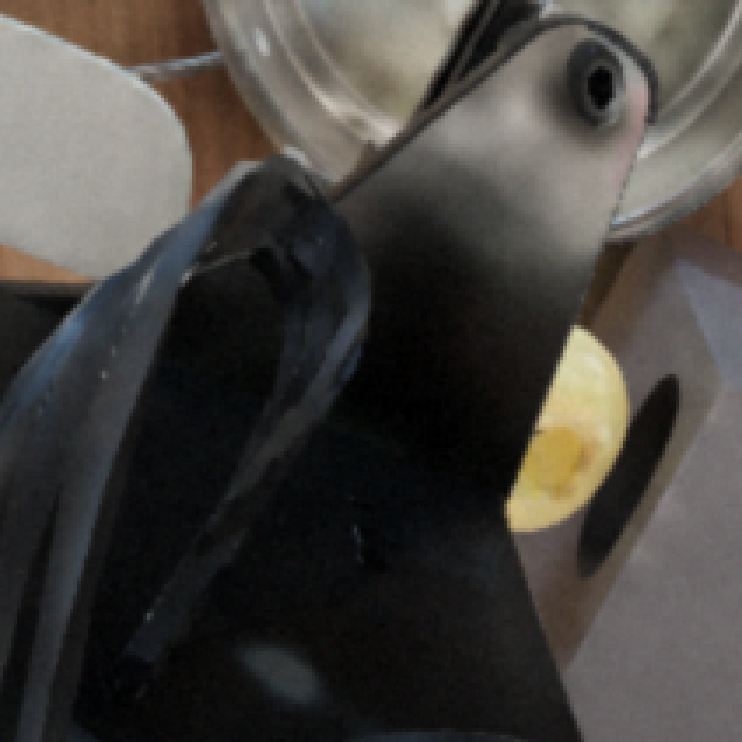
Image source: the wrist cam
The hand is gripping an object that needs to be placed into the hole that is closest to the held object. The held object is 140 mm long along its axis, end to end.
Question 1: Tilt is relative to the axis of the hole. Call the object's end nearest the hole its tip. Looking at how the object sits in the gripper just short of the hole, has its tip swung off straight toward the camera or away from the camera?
Its tip has swung 7° away from the camera.
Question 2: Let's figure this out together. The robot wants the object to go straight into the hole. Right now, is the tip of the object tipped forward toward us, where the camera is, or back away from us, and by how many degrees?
Back away from us, 7 degrees.
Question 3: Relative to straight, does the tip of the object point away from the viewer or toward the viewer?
away
